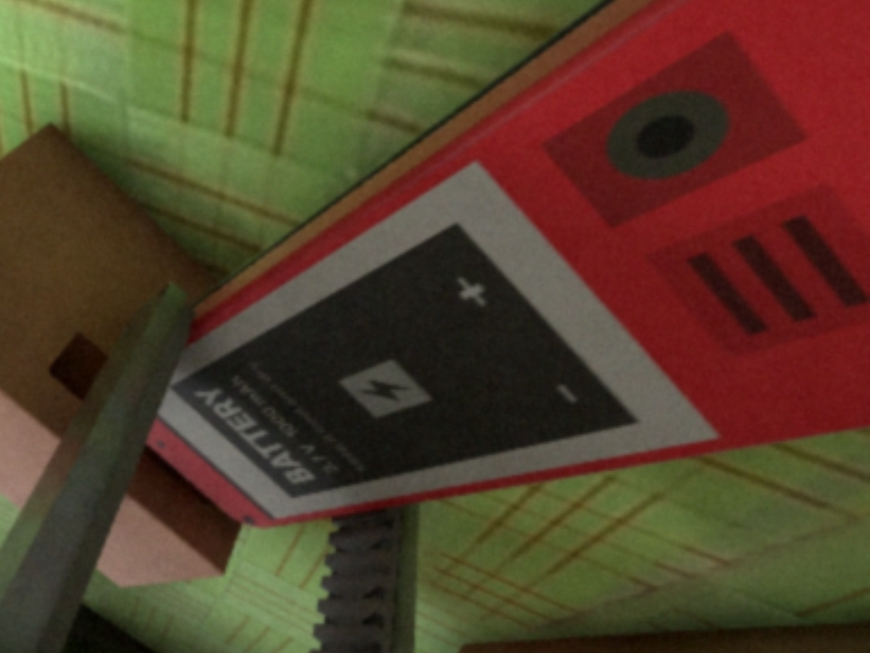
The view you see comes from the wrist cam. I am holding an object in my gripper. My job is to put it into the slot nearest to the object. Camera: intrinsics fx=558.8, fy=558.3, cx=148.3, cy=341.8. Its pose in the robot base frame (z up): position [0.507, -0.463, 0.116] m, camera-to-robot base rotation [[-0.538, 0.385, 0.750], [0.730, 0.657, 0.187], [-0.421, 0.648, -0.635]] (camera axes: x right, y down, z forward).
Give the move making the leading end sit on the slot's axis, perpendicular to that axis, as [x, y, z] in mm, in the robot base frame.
[0.0, -9.5, 0.0]
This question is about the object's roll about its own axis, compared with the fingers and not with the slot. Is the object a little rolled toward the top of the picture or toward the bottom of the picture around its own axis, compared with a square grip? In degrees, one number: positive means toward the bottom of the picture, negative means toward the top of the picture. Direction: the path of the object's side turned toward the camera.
-9
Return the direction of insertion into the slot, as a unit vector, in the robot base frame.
[1.00, 0.00, 0.00]
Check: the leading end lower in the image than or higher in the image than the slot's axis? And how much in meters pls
lower, 0.0082 m
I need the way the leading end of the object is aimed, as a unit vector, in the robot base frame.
[1.00, 0.02, -0.04]
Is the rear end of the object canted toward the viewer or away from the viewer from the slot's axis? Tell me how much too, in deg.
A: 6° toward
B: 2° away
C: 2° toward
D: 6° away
C
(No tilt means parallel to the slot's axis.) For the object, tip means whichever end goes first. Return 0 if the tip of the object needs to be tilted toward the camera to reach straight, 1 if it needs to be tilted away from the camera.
0
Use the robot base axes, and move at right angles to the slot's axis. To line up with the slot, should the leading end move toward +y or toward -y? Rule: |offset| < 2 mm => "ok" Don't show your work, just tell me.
-y
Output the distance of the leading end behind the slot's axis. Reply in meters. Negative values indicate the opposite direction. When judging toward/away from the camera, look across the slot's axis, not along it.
0.0048
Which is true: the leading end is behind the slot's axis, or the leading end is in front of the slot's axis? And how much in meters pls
behind, 0.0048 m
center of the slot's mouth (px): x=144, y=420
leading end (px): x=182, y=445
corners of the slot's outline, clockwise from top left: x=78, y=330, x=230, y=463, x=211, y=510, x=46, y=371
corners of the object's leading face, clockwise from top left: x=127, y=365, x=257, y=481, x=238, y=526, x=98, y=405
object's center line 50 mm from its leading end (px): x=371, y=368
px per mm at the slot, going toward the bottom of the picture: 4.6
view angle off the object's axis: 37°
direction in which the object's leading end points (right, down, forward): [-0.51, 0.37, 0.78]
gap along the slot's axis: 0.0022 m
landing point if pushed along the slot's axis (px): x=176, y=448
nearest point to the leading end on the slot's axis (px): x=150, y=417
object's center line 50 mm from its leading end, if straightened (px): x=377, y=363
